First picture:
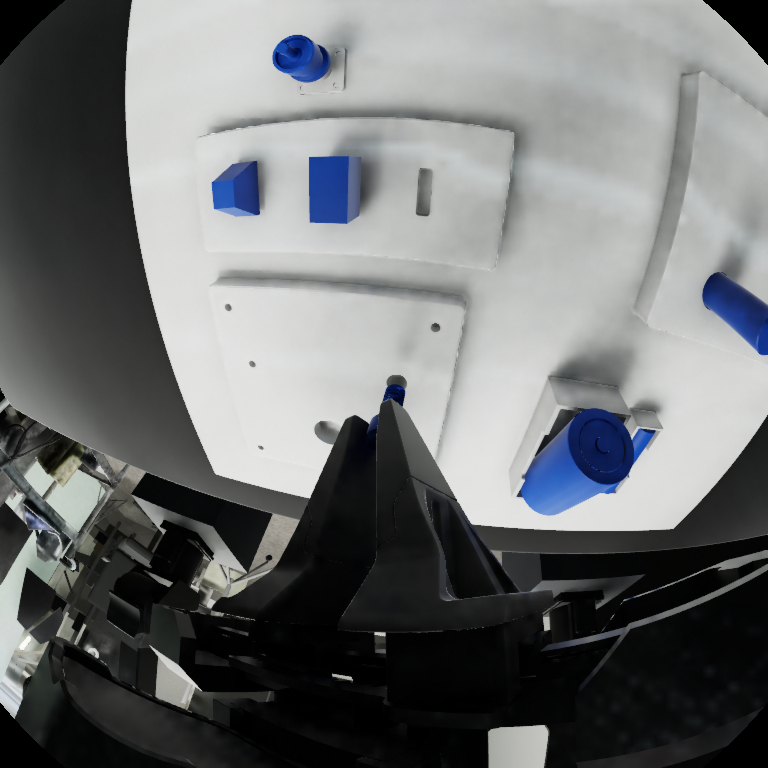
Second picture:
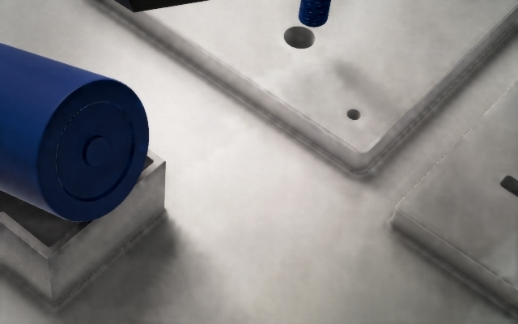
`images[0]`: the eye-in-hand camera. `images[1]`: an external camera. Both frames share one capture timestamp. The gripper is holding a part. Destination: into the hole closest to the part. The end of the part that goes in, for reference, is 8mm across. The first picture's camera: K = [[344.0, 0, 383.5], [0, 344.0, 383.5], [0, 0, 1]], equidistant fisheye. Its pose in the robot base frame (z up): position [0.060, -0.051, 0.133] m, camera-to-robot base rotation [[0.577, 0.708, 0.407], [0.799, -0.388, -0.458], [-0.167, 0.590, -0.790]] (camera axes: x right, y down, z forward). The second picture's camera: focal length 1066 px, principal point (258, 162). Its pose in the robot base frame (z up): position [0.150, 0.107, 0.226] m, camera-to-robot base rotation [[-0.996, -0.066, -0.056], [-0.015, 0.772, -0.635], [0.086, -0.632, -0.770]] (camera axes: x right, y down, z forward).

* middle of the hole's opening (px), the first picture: (396, 383)
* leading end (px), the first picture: (395, 391)
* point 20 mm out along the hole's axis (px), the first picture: (389, 413)
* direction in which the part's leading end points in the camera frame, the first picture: [0.17, -0.59, 0.79]
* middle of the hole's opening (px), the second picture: (299, 37)
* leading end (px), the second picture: (312, 17)
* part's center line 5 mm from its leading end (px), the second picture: (315, 4)
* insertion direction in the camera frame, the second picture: [-0.09, 0.63, 0.77]
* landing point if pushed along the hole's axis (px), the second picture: (308, 44)
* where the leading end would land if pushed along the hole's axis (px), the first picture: (399, 376)
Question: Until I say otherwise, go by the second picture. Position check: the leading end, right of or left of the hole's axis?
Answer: right
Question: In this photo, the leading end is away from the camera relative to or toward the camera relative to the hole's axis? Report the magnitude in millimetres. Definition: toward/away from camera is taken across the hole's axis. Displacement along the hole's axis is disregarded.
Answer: toward, 3 mm
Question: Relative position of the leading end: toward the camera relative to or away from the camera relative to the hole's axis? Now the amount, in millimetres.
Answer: toward, 3 mm
